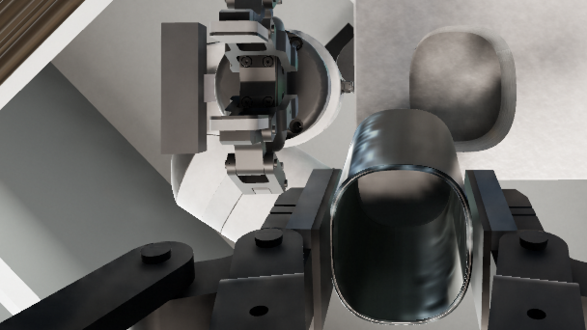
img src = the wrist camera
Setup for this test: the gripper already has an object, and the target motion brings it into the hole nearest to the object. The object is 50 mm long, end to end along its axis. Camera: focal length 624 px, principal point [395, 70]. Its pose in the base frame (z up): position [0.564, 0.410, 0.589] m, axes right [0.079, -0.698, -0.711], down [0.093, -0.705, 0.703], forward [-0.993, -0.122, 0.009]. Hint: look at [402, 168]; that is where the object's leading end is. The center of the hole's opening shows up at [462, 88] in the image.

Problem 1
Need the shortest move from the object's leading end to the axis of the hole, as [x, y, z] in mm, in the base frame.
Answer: [-0.5, 3.8, -29.5]
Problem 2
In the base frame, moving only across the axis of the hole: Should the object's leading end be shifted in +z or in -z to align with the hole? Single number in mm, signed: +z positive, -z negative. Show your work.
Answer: Move right ≈ 18.3 mm, along [0.09, -0.70, -0.71]
Move down in the image ≈ -23.5 mm, along [0.10, -0.70, 0.70]
z: 18.3 × -0.71 + -23.5 × 0.7 = -29.4 mm
Answer: -29.4
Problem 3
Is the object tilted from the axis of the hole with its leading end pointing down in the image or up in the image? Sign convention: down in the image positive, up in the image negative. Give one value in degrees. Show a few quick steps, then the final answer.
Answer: Leading end at [402, 168]
30 mm back along its center line: [401, 210]
If it were straight, that would be at [402, 187]
The difference has a component of 23.5 px down in the image
At about 4.04 px/mm, that's 23.5 / 4.04 = 5.8 mm
Its back end leans asin(5.8 / 30) = 11° that way, so its leading end points up in the image
Answer: -11
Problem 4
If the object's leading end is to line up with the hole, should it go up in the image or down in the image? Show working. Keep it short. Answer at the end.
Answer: Leading end at [402, 168], hole at [462, 88]
Gap along the axis ≈ 6.0 mm
Pushed straight in, it lands at [402, 165]
Its miss has a component of 76.9 px down in the image
Scale that way ≈ 3.28 px/mm
Offset = 76.9 / 3.28 = 23.4 mm
Answer: Up
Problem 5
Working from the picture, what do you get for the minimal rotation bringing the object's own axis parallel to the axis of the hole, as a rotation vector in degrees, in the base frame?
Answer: [-1, 8, 8]
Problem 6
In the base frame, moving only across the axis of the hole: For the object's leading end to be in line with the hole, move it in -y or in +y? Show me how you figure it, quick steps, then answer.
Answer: Move right ≈ 18.3 mm, along [0.09, -0.70, -0.71]
Move down in the image ≈ -23.5 mm, along [0.10, -0.70, 0.70]
y: 18.3 × -0.7 + -23.5 × -0.7 = 3.6 mm
Answer: +y
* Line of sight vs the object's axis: 20°
